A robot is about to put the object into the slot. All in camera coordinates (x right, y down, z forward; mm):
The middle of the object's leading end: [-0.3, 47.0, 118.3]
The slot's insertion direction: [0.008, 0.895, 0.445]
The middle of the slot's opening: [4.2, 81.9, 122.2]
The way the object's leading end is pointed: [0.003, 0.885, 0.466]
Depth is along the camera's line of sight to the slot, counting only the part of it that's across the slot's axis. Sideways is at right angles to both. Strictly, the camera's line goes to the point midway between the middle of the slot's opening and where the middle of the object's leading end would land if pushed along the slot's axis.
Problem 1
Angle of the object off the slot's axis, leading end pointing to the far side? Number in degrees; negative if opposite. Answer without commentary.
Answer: 1

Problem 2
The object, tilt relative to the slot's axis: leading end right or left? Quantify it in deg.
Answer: 0 degrees

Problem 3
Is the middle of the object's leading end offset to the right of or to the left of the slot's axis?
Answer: left

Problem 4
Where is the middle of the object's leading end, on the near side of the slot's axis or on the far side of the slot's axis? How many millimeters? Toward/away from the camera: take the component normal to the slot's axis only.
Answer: 12.0 mm to the far side
